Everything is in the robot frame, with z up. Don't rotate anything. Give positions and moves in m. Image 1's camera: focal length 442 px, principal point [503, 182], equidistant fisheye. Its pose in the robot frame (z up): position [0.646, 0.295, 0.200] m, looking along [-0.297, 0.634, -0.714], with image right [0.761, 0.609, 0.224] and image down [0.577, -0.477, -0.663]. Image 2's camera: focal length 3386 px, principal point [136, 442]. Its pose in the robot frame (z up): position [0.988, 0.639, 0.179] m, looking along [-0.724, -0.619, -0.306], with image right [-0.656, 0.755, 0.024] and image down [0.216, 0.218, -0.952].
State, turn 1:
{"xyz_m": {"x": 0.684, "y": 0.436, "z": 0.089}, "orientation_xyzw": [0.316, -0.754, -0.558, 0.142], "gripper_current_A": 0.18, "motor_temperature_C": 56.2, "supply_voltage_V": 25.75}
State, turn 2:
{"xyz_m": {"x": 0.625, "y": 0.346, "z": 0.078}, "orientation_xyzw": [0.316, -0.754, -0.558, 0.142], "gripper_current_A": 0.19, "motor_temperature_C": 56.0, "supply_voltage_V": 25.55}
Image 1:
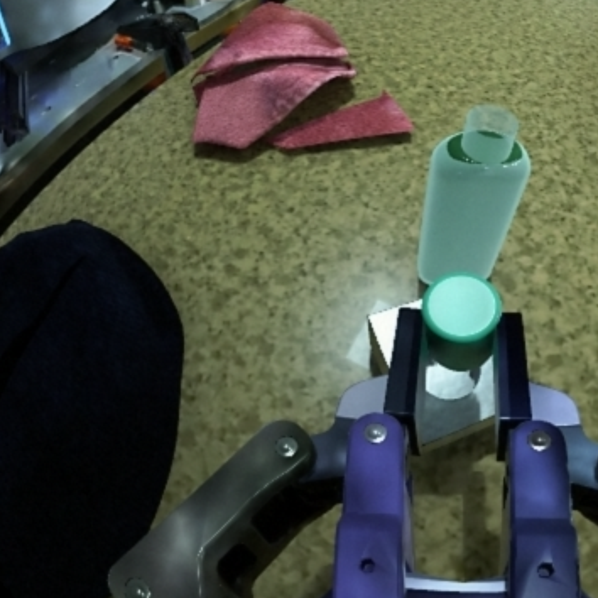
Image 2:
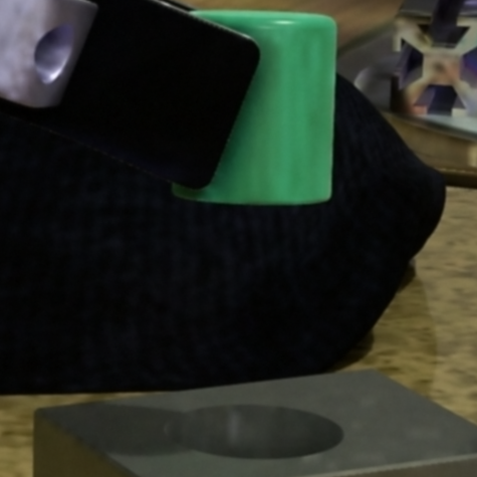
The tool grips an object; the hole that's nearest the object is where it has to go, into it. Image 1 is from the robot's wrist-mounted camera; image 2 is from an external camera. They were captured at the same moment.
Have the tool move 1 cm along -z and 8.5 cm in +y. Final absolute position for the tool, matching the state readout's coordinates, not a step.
{"x": 0.625, "y": 0.431, "z": 0.068}
